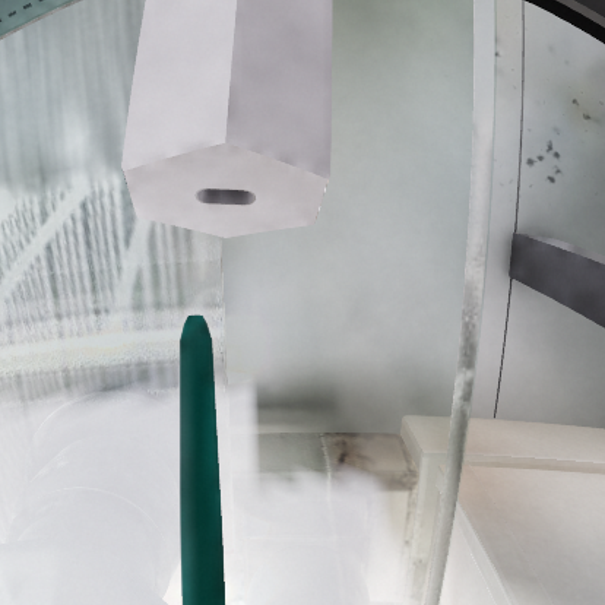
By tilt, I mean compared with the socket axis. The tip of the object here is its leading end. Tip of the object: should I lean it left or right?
Right.
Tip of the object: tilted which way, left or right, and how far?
5° to the left
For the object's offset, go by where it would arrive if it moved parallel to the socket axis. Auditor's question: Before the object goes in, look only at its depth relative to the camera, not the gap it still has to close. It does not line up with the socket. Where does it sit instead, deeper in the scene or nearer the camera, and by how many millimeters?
Nearer the camera, 4.6 mm
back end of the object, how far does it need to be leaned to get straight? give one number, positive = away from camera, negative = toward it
-6°
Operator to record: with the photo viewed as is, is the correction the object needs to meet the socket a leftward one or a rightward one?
Rightward
